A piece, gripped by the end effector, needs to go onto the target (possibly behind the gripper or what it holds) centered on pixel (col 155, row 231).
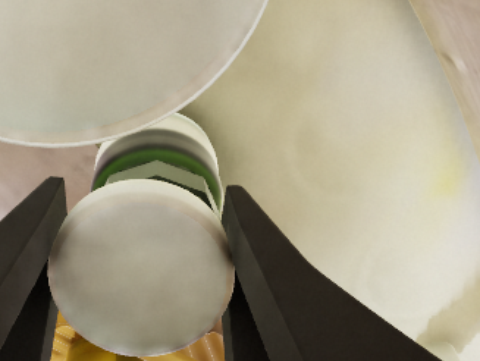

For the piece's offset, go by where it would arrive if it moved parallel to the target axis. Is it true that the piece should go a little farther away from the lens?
Yes
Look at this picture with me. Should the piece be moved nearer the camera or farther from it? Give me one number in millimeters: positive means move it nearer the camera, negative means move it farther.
-2 mm
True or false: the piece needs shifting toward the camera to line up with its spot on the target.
False
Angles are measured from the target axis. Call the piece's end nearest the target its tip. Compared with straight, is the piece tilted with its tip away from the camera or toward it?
It's tilted with its tip away from the camera.
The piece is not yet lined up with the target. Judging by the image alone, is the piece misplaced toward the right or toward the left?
Toward the left
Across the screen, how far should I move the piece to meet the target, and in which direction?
3 mm to the right
